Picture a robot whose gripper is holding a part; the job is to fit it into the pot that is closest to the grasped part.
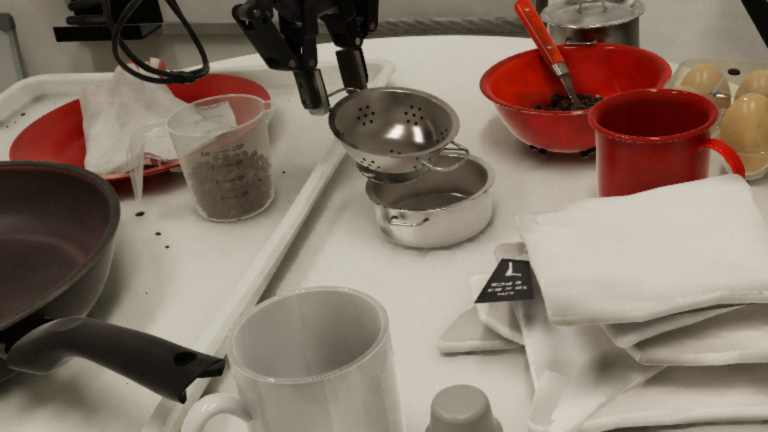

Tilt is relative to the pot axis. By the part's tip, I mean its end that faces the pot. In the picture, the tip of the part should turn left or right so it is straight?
right
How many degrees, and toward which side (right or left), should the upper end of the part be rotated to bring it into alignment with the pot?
9° to the left
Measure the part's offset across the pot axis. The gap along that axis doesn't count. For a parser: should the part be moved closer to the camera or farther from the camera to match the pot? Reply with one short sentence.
It should be moved closer to the camera.
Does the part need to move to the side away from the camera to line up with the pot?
No
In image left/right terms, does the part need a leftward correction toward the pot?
No
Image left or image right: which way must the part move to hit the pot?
Image right
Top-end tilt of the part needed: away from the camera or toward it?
The top end needs tilting 10° away from the camera.
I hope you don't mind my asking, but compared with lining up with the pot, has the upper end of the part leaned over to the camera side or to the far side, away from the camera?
Camera side
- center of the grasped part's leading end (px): (391, 163)
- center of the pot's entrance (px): (429, 179)
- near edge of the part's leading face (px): (393, 184)
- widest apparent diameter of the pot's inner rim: 118 px
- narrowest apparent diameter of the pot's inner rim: 52 px
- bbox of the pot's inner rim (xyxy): [371, 153, 488, 208]
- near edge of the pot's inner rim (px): (434, 207)
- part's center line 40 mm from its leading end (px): (394, 120)
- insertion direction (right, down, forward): [0.13, 0.87, 0.47]
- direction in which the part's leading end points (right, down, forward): [-0.04, 0.79, 0.61]
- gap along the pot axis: 7.4 mm
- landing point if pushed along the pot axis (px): (393, 171)
